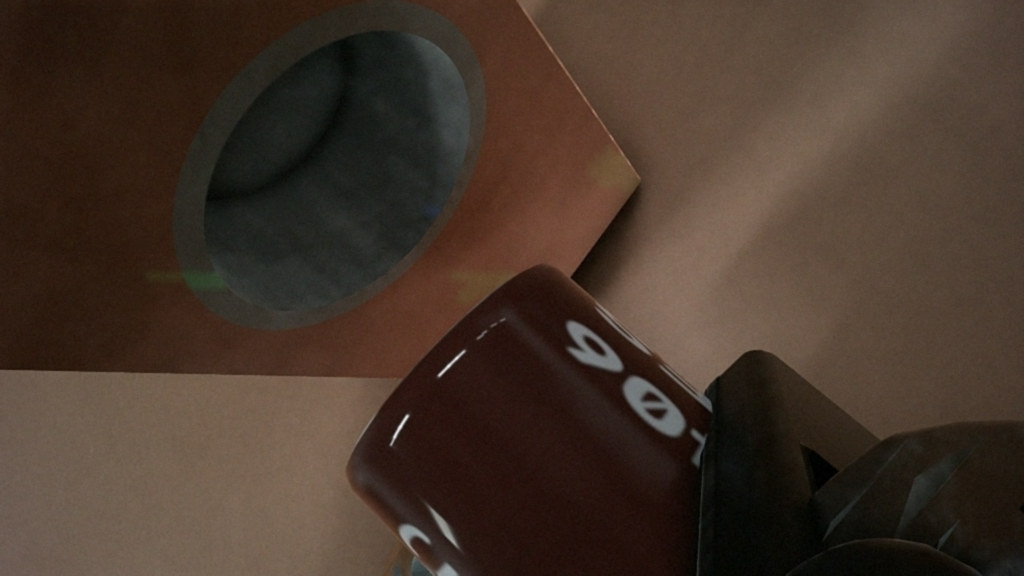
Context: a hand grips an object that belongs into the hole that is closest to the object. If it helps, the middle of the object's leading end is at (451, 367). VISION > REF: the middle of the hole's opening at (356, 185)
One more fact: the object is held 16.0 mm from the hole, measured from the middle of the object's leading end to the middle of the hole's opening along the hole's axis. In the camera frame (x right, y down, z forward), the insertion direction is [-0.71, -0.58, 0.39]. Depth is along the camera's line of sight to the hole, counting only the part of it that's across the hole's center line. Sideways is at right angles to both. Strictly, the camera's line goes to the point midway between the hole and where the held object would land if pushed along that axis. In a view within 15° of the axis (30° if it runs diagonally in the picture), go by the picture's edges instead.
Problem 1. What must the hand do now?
Swing the object's back end 12.8 degrees toward the camera, pivoting on its leading end. Shift the object 7.3 mm up in the image and 9.8 mm toward the camera. Then push it straight in.
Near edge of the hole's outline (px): (264, 89)
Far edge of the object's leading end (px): (471, 375)
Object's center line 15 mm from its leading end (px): (563, 474)
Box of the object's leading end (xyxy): [339, 257, 548, 477]
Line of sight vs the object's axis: 80.2 degrees
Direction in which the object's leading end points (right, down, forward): [-0.73, -0.65, 0.19]
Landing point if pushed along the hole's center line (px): (352, 276)
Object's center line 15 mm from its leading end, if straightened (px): (563, 471)
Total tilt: 12.9 degrees
